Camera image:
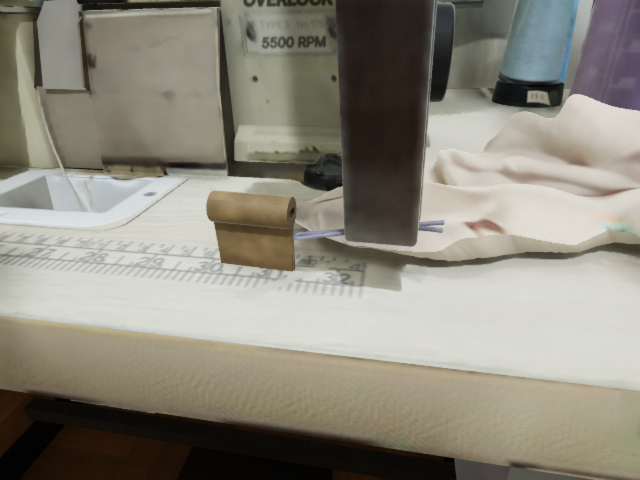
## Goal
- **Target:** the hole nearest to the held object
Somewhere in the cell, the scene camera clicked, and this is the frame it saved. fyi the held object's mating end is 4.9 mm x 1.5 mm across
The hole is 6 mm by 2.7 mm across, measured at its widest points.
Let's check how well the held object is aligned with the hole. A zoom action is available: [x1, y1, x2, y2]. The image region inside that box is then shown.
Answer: [260, 190, 360, 290]
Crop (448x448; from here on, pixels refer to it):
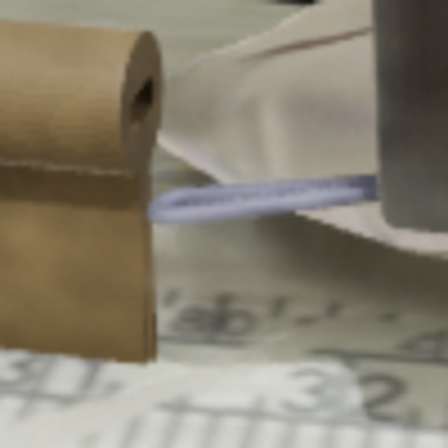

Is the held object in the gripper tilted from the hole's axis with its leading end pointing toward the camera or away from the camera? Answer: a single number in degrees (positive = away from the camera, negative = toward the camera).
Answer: 4.8

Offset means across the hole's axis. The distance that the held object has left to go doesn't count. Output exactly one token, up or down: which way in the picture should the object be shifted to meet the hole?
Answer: up

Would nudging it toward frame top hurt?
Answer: No

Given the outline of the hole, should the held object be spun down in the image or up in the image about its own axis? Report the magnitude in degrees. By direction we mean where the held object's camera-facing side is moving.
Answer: Hard to tell from this view: somewhere between 17.0 degrees up and 17.0 degrees down. A closer look or another angle would help.

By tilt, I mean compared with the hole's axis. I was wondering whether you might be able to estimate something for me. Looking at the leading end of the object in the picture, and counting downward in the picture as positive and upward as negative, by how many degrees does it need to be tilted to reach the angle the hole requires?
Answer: -10.1°

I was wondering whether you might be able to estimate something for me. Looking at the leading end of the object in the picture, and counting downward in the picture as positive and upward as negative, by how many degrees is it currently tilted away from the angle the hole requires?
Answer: +10.1°

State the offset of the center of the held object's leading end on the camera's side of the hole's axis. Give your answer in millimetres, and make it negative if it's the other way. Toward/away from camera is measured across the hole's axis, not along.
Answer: 2.7

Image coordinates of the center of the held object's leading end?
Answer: (148, 209)

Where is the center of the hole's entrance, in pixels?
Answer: (142, 103)

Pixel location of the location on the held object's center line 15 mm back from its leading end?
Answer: (333, 193)

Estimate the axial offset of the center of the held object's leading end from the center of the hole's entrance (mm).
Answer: 2.1 mm

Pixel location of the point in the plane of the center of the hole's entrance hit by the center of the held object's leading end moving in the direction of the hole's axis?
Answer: (123, 206)
